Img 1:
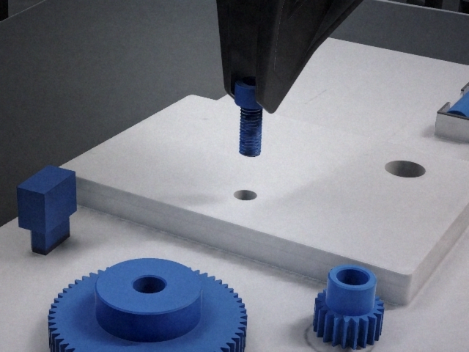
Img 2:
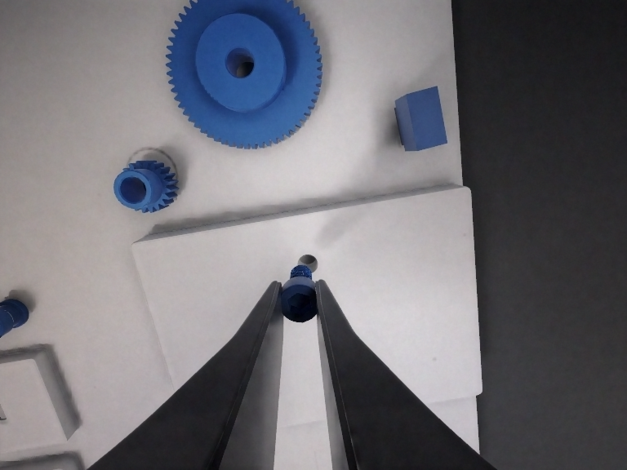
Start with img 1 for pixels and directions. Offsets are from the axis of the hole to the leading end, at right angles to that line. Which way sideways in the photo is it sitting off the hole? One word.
right
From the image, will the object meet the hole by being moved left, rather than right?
Yes
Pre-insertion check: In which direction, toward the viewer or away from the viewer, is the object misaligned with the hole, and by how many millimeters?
Toward the viewer, 3 mm
